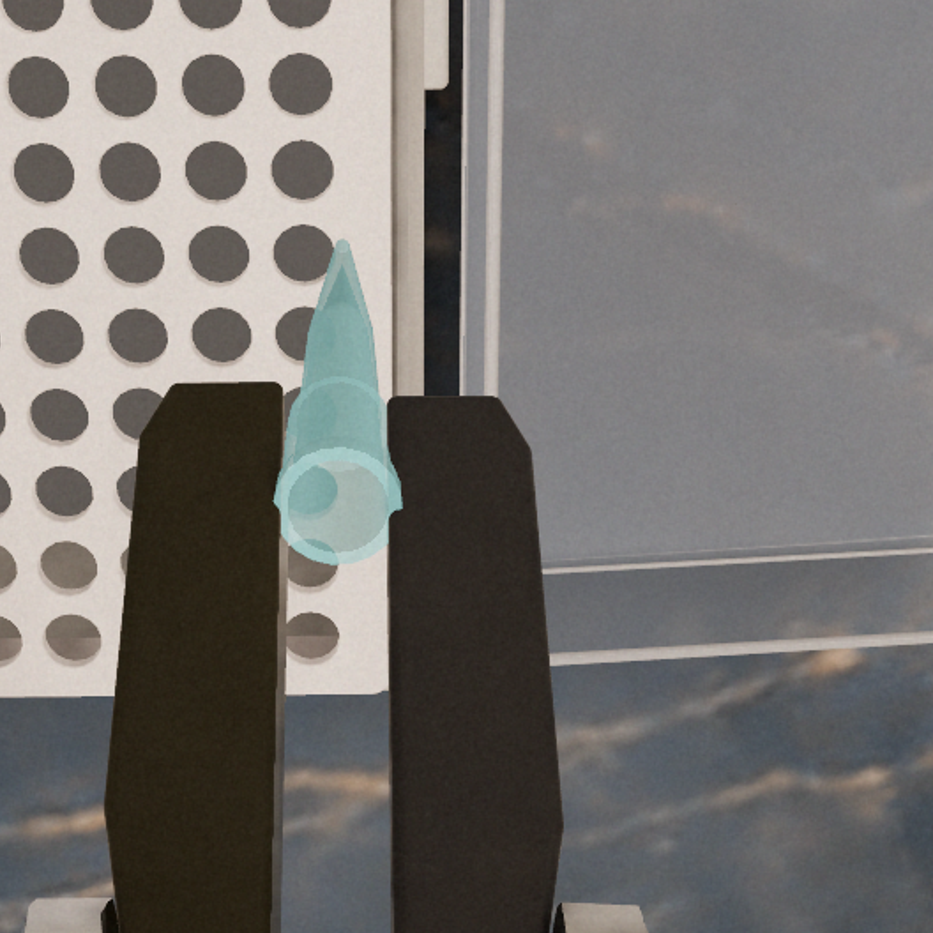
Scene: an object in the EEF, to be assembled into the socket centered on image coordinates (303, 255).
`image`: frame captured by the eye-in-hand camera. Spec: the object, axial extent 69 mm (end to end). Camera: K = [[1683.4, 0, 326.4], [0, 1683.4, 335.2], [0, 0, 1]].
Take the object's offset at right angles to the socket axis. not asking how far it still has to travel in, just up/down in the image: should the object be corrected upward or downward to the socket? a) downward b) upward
a
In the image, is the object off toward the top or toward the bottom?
Top
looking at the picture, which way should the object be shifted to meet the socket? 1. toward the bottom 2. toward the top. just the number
1
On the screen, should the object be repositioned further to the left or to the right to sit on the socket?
It should be repositioned further to the left.
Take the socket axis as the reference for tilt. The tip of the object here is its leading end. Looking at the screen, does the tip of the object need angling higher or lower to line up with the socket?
Lower
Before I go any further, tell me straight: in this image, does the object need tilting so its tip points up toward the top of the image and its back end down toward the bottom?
No
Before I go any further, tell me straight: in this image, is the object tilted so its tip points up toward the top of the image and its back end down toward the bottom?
Yes
